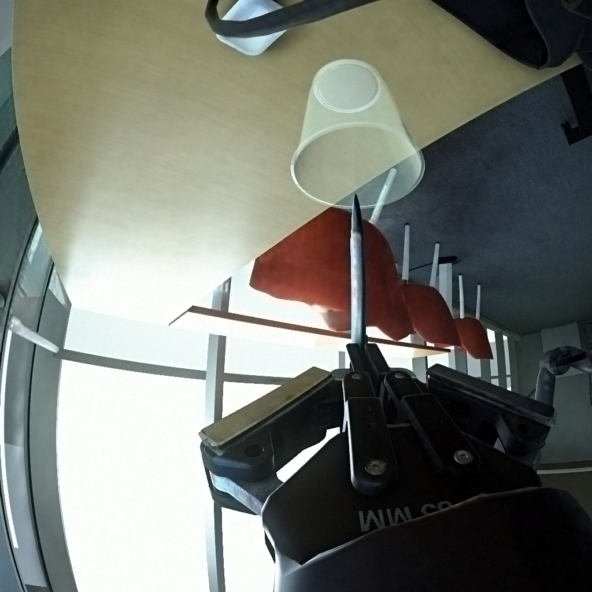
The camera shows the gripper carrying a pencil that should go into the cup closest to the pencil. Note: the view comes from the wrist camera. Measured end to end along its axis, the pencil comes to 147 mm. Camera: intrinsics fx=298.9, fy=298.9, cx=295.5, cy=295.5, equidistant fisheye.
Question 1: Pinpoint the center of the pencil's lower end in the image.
[355, 193]

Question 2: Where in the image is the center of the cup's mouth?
[358, 172]

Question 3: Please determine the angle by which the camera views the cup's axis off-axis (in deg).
49

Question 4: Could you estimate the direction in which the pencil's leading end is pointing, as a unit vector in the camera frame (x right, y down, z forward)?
[0.02, -0.99, 0.10]

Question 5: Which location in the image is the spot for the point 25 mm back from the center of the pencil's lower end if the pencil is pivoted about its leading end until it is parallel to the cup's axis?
[358, 225]

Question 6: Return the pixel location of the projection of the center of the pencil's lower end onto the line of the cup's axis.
[361, 198]

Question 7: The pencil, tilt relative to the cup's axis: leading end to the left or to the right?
Right

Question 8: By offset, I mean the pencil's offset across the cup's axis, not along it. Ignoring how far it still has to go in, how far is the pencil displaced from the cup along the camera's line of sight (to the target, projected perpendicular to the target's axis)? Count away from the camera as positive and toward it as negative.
-6 mm

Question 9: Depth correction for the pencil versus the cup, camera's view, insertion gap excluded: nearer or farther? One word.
farther

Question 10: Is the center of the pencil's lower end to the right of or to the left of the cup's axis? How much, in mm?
4 mm left

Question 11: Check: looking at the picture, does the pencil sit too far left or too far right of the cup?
Too far left

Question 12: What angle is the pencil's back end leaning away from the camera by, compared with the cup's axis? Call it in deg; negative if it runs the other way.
12
